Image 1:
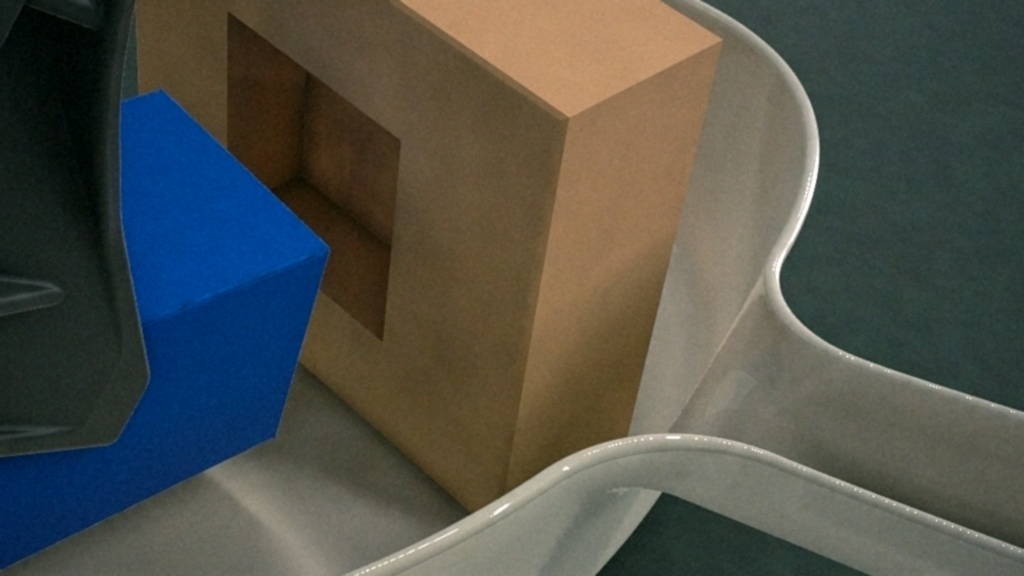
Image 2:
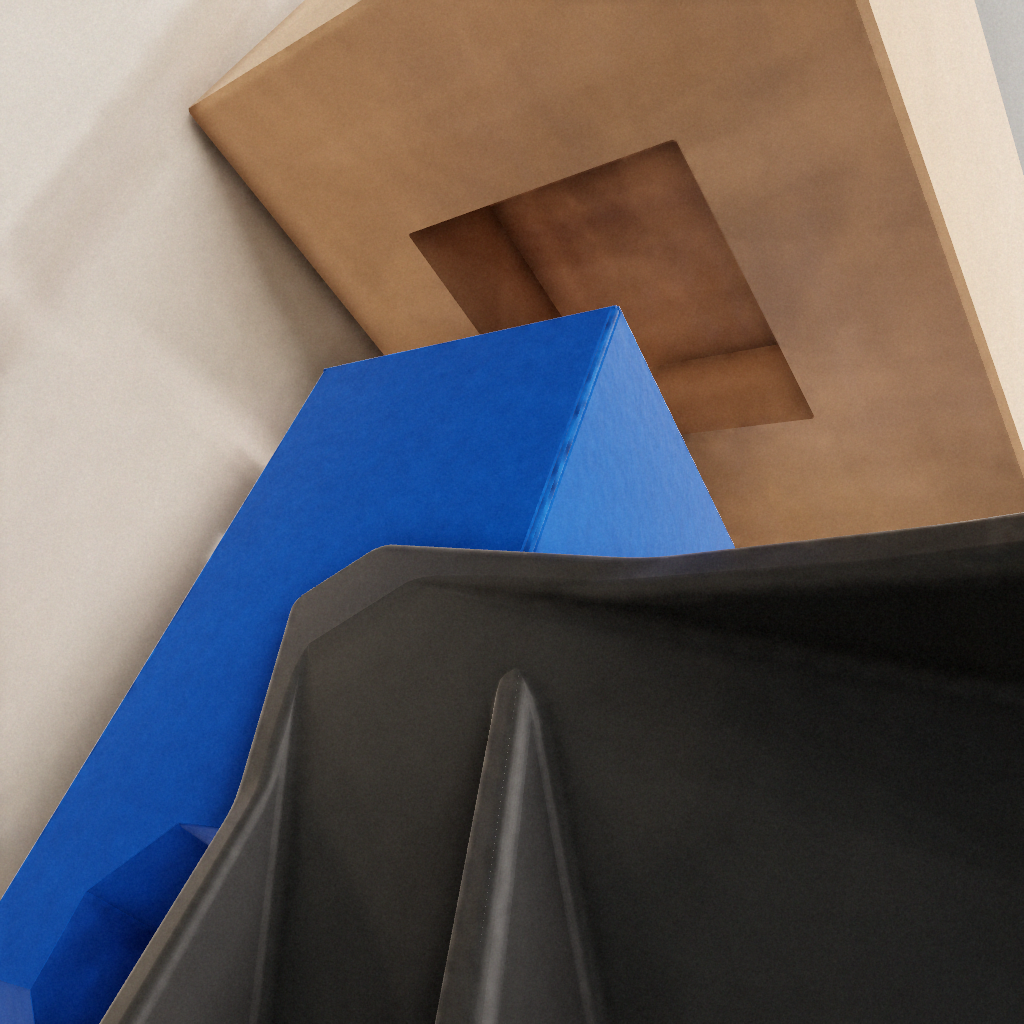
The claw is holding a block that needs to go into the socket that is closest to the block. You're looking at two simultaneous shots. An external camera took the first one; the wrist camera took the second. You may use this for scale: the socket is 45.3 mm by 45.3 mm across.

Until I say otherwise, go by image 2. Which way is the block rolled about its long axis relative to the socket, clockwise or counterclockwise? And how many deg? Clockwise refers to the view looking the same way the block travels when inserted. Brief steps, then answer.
Across its leading end, its midline runs from [406, 478] to [685, 442]
Matched to the socket, that would run from [415, 488] to [678, 429]
So it's rolled about 6° clockwise
So: clockwise, 6°
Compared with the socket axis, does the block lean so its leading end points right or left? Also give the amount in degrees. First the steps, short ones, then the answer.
Leading end at [533, 461]
10 mm back along its center line: [512, 516]
If it were straight, that would be at [503, 517]
The difference has a component of 7.5 px right
At about 7.61 px/mm, that's 7.5 / 7.61 = 1.0 mm
Its rear end leans asin(1.0 / 10) = 6° that way, so its leading end points left
So: left, 6°
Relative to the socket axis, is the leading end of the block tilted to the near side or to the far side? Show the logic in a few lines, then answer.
If it were straight, the block would be seen about 56° from end-on
It's seen about 51° from end-on
Its rear end leans 56 - 51 = 5° to the near side, so its leading end points to the far side
So: far side
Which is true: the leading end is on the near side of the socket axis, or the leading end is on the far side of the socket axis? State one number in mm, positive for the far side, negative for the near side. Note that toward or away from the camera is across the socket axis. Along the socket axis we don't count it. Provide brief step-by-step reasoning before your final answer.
Image 2: leading end at [533, 461], socket at [607, 324]
Image 1: leading end at [219, 265], socket at [306, 179]
Let g be the gap along the axis, d the offset away from image 2's camera, and s the offset to the right in image 2
s ≈ 0.1 mm
In image 2 it looks 20.9 mm out along the axis: 0.73 g + 0.69 d = 20.9
In image 1 it looks 6.9 mm across the axis (down is positive): 0.99 d + 0.13 s = 6.9
Solving: g = 22.1 mm, d = 7.0 mm
So: +7.0
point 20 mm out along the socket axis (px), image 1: [213, 223]
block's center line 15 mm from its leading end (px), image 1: [146, 294]
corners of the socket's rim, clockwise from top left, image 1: [227, 10], [401, 140], [382, 342], [226, 211]
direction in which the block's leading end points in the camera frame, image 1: [0.67, -0.32, 0.67]
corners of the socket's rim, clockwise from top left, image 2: [407, 234], [675, 138], [815, 418], [562, 448]
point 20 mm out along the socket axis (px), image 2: [553, 423]
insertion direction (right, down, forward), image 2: [0.41, -0.75, 0.52]
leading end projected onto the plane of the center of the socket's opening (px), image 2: [592, 353]
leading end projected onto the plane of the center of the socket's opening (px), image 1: [321, 215]
